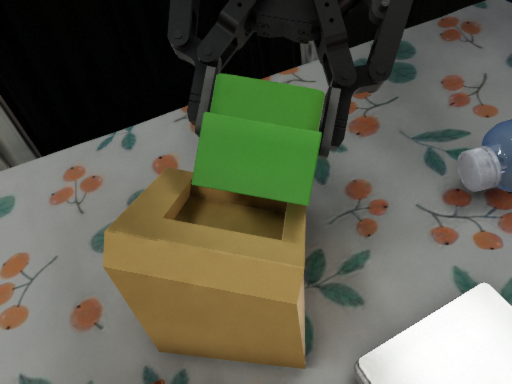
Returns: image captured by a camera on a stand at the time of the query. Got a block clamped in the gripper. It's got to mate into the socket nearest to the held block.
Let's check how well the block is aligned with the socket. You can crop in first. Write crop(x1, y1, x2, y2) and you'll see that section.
crop(110, 20, 400, 310)
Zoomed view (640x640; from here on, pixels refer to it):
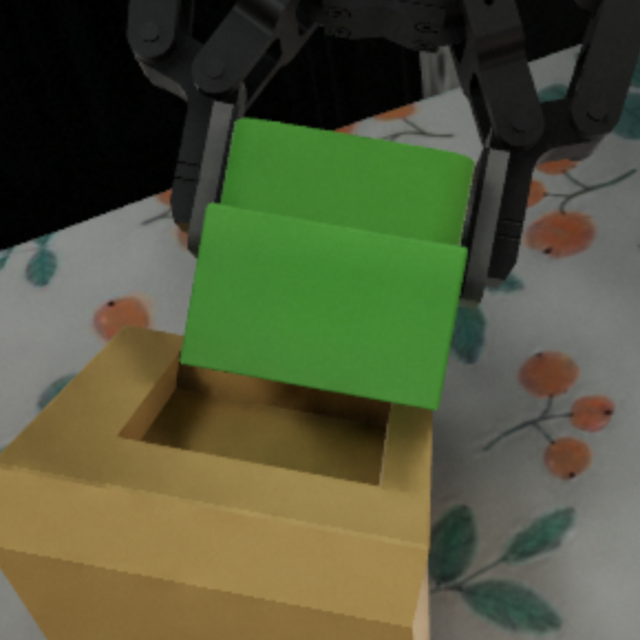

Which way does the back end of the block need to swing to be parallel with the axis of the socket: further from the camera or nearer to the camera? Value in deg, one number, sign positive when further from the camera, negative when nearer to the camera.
-18

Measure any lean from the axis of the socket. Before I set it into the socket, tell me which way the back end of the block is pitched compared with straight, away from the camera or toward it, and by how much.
Away from the camera by 18°

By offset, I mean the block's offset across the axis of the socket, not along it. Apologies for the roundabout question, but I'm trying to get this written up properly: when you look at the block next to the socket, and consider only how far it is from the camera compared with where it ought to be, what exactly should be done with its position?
Move it farther from the camera

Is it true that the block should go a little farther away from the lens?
Yes

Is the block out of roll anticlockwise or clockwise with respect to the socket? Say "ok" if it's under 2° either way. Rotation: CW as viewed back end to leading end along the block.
ok

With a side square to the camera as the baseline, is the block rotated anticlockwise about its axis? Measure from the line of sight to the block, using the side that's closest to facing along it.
no

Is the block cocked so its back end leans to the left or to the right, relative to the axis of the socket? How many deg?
1° right

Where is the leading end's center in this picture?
(316, 382)

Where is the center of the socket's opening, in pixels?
(269, 411)

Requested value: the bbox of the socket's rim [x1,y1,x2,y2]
[116, 351, 393, 486]

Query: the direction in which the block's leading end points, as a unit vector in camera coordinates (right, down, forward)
[-0.18, 0.98, 0.04]

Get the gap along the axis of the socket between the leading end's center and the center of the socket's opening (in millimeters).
12.6

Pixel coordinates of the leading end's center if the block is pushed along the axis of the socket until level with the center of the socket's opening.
(309, 425)

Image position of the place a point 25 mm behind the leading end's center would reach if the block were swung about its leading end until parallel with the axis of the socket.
(331, 292)
